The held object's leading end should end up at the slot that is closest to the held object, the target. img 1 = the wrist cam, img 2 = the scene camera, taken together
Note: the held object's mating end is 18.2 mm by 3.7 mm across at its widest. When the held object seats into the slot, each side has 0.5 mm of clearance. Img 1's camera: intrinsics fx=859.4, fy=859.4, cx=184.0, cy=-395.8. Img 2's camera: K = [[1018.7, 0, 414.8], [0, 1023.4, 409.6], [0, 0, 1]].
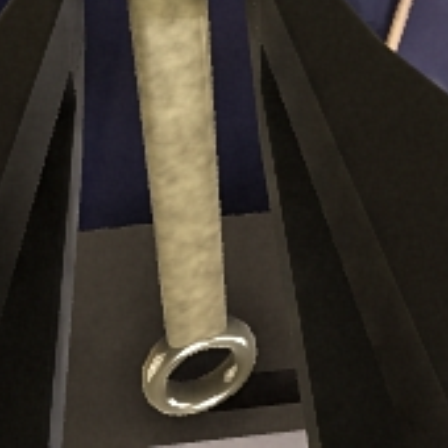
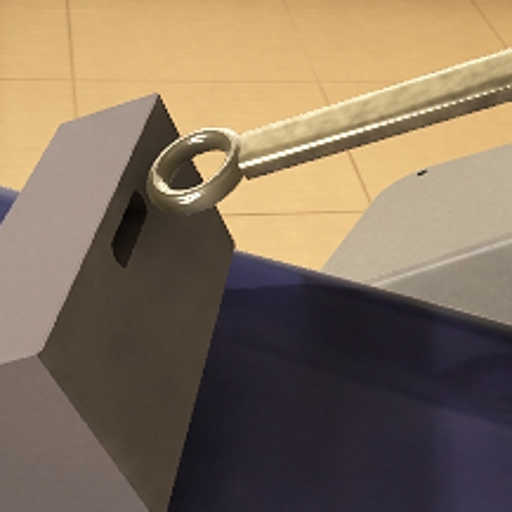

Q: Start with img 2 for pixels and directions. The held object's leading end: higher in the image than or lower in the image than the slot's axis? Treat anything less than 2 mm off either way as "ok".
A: Higher

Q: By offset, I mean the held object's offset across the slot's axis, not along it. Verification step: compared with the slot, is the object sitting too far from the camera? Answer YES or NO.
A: YES

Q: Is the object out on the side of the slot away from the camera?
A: Yes

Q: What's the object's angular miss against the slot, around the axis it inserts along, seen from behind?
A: 13 degrees counterclockwise

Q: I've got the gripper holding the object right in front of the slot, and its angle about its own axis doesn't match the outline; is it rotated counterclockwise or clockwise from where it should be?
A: It's rotated 13° counterclockwise from where it should be.
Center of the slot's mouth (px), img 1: (258, 389)
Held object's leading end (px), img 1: (203, 401)
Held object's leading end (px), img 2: (148, 185)
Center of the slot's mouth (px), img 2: (130, 227)
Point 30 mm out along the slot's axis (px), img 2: (302, 176)
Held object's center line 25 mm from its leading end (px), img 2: (286, 142)
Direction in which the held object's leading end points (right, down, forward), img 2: [-0.95, 0.22, 0.23]
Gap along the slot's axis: 2 mm
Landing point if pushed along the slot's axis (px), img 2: (136, 189)
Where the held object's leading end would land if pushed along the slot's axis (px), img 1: (204, 410)

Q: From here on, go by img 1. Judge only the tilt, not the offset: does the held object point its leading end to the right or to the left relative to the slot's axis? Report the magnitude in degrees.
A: Left, 1°
